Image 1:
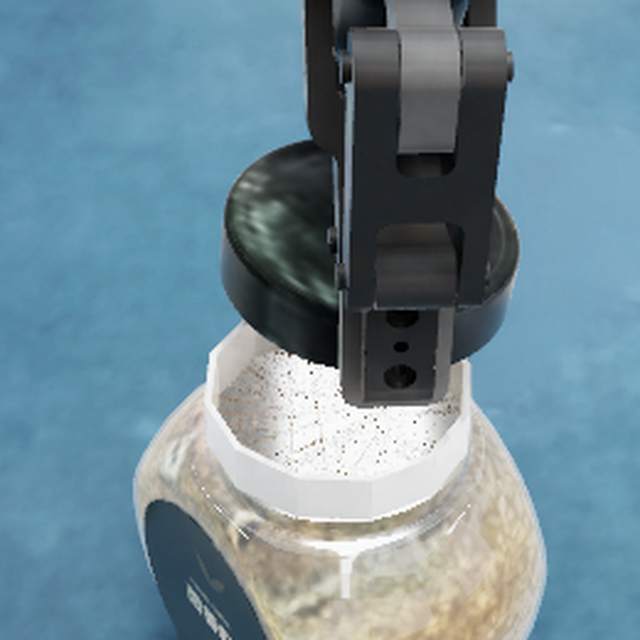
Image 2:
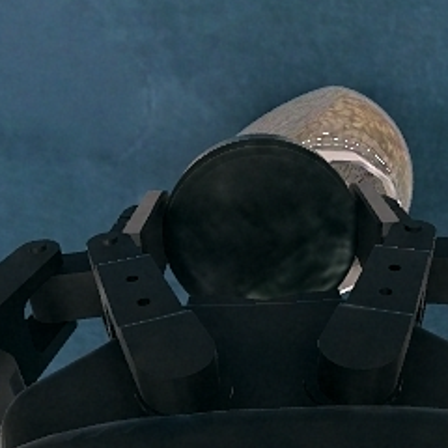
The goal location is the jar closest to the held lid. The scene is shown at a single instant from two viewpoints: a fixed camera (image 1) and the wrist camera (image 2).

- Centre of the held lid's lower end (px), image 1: [366, 277]
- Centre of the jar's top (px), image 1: [339, 382]
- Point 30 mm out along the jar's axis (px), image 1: [340, 275]
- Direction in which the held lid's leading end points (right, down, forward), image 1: [-0.21, 0.69, 0.70]
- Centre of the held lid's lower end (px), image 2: [260, 224]
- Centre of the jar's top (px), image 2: [331, 232]
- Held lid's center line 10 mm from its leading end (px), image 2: [261, 233]
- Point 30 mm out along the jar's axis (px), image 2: [350, 272]
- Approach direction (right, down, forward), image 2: [-0.04, -0.18, 0.98]
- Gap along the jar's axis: 5.8 mm
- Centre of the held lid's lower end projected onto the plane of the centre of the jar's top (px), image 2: [259, 217]
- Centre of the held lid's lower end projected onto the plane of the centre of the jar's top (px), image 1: [366, 296]
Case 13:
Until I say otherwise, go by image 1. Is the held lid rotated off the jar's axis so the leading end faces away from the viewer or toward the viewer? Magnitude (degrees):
Toward, 2°
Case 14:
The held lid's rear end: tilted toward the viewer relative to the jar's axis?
No
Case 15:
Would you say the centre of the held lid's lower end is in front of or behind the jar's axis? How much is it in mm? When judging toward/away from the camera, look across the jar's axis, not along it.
Behind, 26.7 mm
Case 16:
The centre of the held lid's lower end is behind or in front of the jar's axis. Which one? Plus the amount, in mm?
Behind, 26.7 mm
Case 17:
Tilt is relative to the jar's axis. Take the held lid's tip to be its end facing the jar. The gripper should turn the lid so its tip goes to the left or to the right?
So the tip goes to the right.
